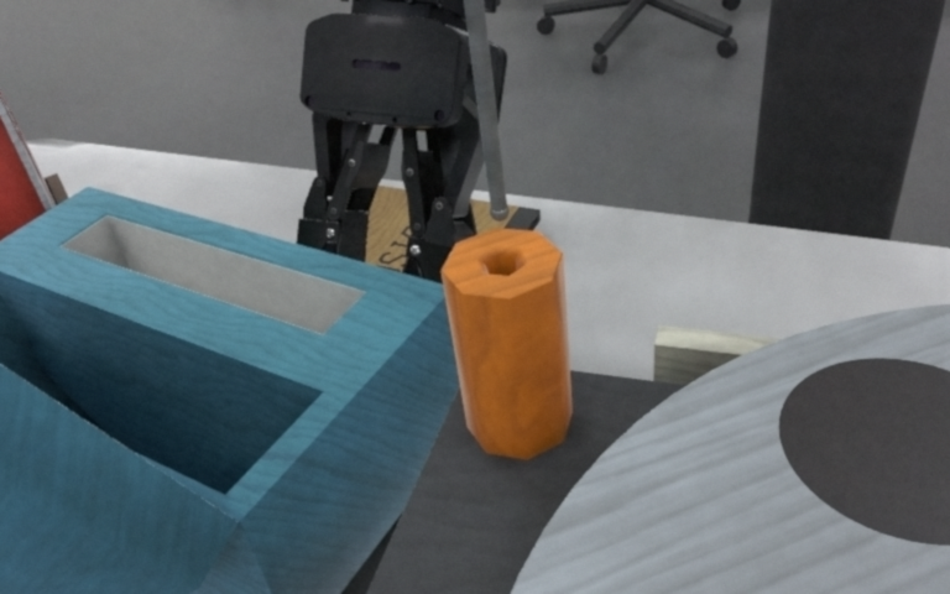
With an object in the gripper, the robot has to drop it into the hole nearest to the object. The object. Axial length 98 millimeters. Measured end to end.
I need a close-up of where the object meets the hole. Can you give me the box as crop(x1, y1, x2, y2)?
crop(320, 30, 660, 370)
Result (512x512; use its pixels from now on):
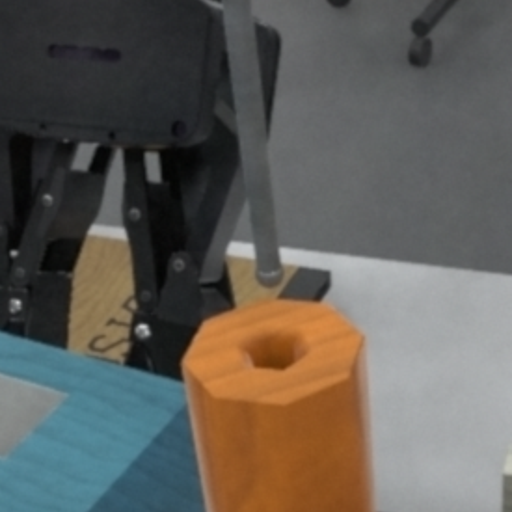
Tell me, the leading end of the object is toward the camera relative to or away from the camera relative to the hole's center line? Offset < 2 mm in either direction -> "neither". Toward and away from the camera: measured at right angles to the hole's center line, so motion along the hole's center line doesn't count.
toward
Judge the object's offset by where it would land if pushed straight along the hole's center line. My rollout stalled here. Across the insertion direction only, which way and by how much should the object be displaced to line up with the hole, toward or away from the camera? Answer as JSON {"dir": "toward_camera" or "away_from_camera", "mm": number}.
{"dir": "away_from_camera", "mm": 4.0}
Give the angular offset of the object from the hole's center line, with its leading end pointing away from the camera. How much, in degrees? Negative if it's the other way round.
0
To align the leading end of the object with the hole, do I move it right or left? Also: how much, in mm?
left, 0.6 mm
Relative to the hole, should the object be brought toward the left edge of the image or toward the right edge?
It should be brought toward the left edge.
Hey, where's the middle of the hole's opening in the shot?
[273, 347]
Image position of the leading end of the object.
[271, 285]
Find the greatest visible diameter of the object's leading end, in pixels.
29 px
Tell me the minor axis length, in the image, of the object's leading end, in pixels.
16 px
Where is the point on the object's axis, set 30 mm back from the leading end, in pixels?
[242, 49]
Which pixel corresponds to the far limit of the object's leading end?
[270, 277]
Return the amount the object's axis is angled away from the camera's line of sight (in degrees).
57°
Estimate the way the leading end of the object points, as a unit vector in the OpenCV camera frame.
[0.12, 0.78, 0.62]
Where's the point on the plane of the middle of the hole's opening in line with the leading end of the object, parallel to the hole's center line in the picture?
[279, 365]
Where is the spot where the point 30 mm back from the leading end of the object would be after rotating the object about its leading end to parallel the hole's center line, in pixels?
[245, 48]
